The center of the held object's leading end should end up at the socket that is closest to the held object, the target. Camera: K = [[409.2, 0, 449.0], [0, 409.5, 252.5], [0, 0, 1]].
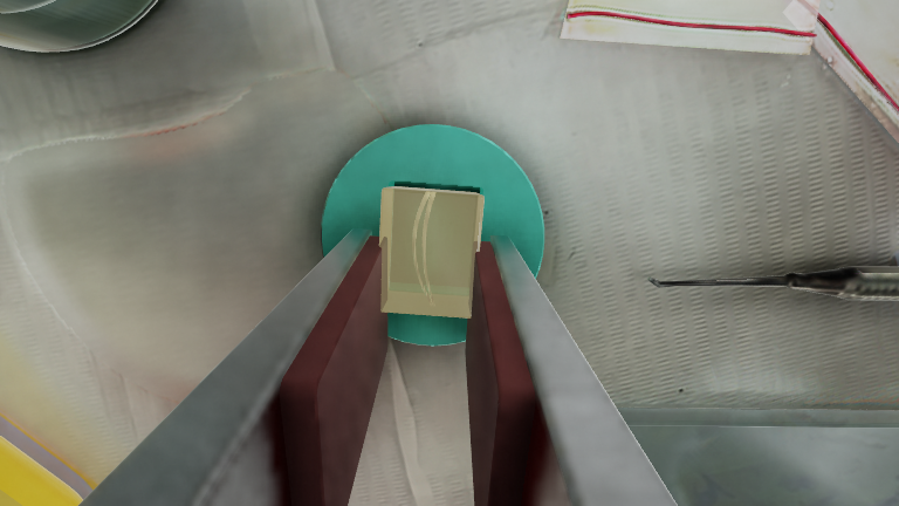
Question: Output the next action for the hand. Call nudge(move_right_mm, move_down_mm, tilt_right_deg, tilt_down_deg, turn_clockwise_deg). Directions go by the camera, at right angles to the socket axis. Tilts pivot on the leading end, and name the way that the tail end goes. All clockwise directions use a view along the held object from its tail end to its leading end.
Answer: nudge(-0.1, 0.2, 0, 1, 0)
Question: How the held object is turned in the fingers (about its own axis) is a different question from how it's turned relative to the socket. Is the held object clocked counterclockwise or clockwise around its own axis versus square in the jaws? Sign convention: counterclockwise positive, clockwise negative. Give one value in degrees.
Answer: -1.6
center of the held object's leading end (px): [432, 242]
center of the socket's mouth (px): [432, 241]
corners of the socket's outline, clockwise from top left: [388, 180], [483, 187], [473, 299], [383, 292]
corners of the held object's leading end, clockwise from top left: [393, 186], [478, 192], [469, 296], [387, 290]
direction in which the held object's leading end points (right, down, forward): [0.00, -0.17, 0.98]
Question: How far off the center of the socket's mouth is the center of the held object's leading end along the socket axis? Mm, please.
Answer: Can't tell exactly when looking along the axis: roughly 0 to 8 mm. A side view would settle it.
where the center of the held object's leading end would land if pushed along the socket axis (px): [432, 240]
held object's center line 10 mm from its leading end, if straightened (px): [429, 252]
